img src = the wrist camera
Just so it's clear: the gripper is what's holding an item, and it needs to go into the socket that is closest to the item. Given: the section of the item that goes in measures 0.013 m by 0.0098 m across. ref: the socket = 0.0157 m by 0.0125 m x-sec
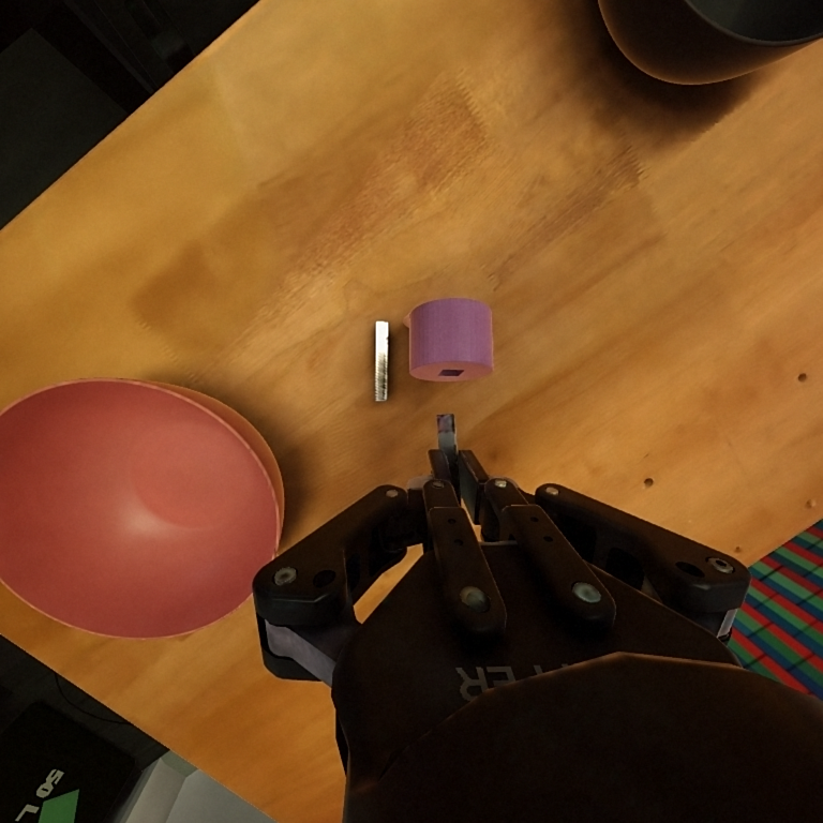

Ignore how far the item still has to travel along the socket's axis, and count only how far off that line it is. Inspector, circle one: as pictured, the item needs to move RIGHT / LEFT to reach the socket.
Right
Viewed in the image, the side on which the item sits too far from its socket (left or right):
Left
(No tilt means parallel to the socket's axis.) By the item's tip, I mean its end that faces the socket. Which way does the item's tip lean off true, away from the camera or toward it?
Away
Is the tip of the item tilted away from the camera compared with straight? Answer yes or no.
yes
